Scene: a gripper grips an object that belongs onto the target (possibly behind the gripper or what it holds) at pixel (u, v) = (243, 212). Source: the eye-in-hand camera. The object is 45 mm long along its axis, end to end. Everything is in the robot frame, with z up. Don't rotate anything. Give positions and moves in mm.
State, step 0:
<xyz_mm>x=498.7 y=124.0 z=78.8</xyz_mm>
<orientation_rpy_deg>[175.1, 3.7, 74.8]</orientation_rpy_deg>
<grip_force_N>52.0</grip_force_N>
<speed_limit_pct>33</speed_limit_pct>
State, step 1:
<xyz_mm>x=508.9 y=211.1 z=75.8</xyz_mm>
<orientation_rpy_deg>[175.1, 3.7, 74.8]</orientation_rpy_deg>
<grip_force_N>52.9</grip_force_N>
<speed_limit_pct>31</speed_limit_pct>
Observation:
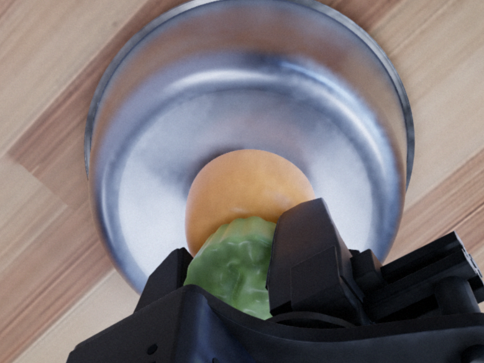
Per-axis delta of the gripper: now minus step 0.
x=10.2 y=87.1 z=-3.0
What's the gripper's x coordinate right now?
508.9 mm
